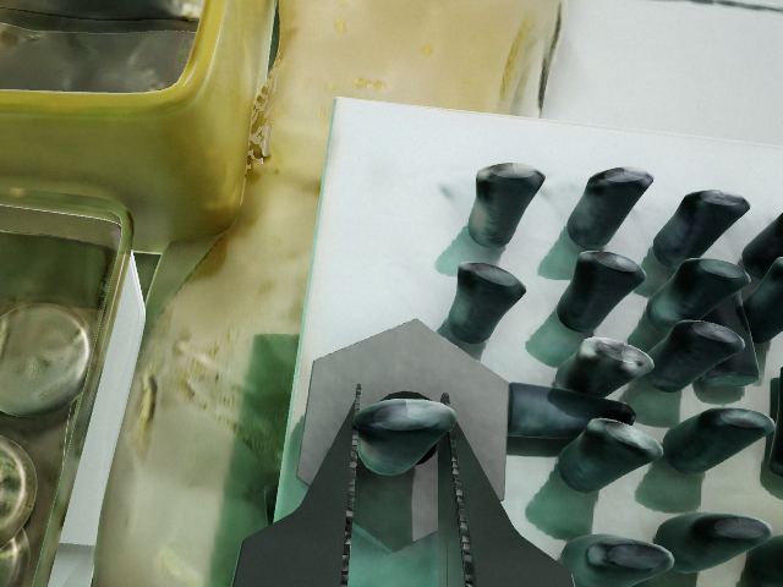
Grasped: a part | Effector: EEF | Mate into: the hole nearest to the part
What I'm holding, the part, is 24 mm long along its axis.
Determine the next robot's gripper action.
Swing the part's top 3 deg left, pivoting on its lower end. Shift the part 3 mm right and 3 mm up in the image. Then slide it straight in.
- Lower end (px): (389, 442)
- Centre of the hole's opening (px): (406, 427)
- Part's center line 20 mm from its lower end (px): (403, 423)
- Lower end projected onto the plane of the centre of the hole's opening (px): (388, 444)
